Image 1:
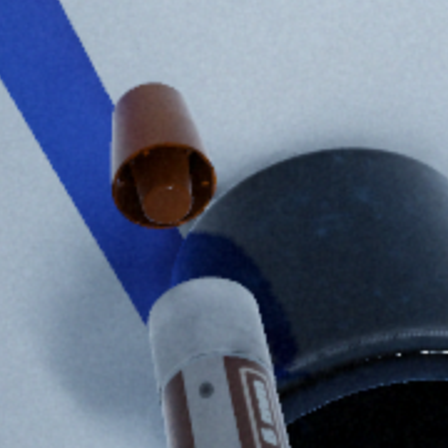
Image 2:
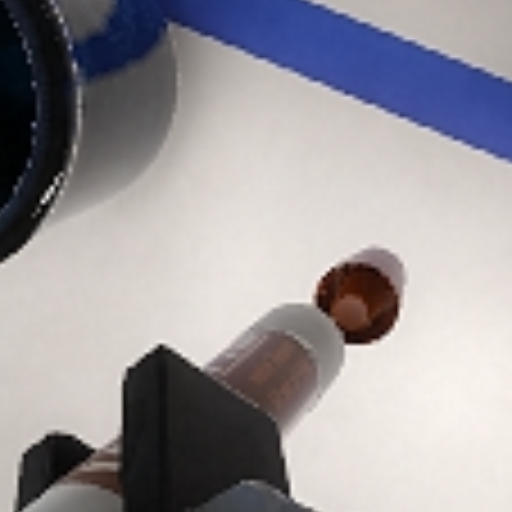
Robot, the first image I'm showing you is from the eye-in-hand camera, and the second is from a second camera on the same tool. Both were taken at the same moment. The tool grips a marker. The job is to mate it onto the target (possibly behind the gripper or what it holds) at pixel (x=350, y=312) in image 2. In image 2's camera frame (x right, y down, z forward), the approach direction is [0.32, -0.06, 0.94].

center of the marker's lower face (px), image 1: (202, 317)
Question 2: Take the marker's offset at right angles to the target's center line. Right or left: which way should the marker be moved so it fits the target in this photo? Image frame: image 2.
right
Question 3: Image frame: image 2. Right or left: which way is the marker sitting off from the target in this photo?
left
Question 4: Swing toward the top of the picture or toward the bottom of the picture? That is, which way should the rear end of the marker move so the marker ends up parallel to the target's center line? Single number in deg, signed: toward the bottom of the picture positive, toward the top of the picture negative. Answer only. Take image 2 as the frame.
2
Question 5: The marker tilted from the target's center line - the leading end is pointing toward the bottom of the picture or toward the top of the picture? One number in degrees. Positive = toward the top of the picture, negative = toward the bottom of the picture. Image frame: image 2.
-2
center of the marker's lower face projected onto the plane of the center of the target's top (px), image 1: (183, 221)
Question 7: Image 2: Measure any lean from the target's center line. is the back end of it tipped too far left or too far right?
left
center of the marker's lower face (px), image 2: (298, 348)
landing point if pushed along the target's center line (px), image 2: (329, 309)
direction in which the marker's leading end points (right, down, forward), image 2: [0.35, -0.03, 0.93]
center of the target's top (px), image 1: (167, 206)
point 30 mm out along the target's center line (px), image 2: (316, 361)
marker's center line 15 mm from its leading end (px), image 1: (216, 385)
